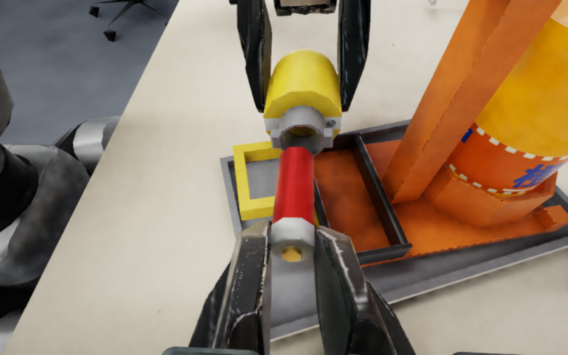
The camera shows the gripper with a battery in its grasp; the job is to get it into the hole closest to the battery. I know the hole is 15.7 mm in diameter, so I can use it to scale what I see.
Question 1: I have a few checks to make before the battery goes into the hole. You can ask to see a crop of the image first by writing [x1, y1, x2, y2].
[210, 90, 430, 310]
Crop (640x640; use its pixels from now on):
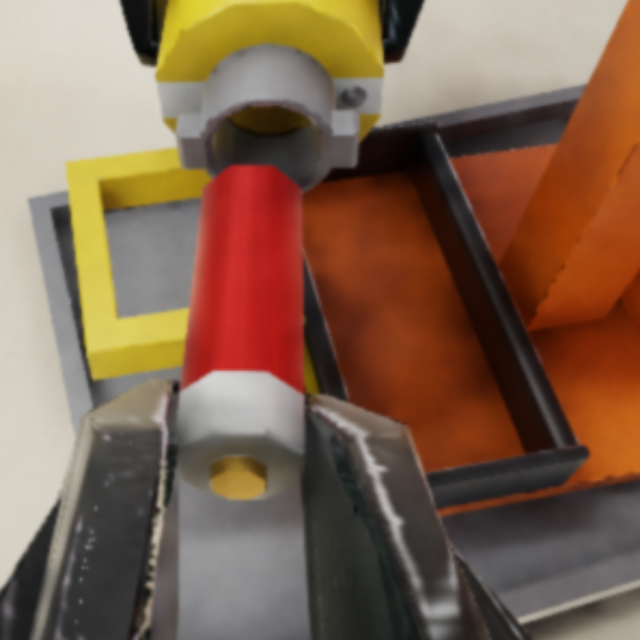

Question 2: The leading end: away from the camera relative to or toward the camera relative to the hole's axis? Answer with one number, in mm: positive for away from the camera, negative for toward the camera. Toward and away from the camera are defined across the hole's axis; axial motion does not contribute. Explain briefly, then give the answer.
Leading end at (252, 199), hole at (267, 152)
Gap along the axis ≈ 4.6 mm
Pushed straight in, it lands at (253, 176)
Its miss has a component of 24.9 px away from the camera
Scale that way ≈ 4.97 px/mm
Offset = 24.9 / 4.97 = 5.0 mm
=> +5.0

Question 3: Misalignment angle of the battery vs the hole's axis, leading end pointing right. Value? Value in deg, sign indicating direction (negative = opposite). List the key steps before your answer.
Leading end at (252, 199)
30 mm back along its center line: (244, 366)
If it were straight, that would be at (243, 377)
The difference has a component of 0.8 px right
At about 8.29 px/mm, that's 0.8 / 8.29 = 0.1 mm
Its rear end leans asin(0.1 / 30) = 0° that way
=> 0

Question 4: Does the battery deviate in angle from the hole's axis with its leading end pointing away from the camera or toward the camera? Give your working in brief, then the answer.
If it were straight, the battery would be seen about 46° from end-on
It's seen about 42° from end-on
Its rear end leans 46 - 42 = 4° toward the camera, so its leading end points away from the camera
=> away

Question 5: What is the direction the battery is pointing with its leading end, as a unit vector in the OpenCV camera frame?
[0.06, -0.71, 0.70]

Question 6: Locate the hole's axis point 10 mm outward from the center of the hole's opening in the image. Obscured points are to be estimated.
(265, 203)
